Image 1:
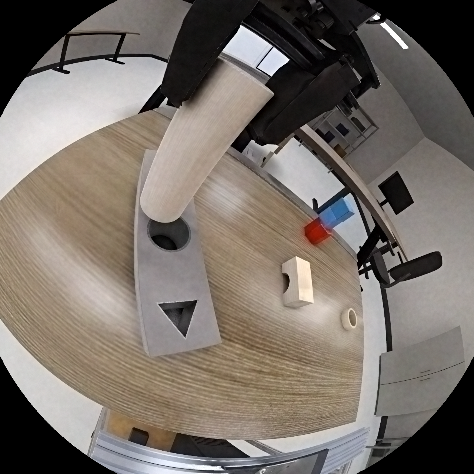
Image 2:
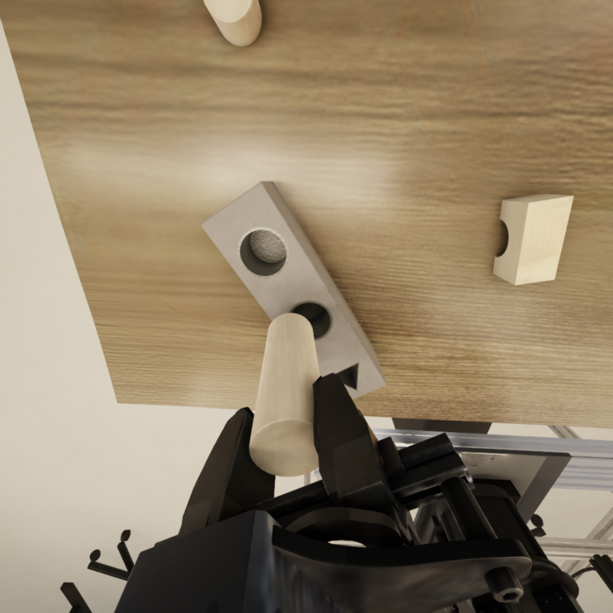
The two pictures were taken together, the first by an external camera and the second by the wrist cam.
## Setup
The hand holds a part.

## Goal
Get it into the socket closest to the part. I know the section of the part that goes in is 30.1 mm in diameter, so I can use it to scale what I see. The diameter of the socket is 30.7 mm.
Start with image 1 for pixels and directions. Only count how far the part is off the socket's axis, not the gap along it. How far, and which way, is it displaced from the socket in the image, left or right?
12.0 mm left
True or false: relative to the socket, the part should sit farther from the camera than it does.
False
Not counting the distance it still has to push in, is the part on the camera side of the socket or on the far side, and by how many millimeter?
On the far side, 4.4 mm.
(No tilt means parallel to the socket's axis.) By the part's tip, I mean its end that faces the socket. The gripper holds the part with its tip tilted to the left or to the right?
The tip is tilted to the left.
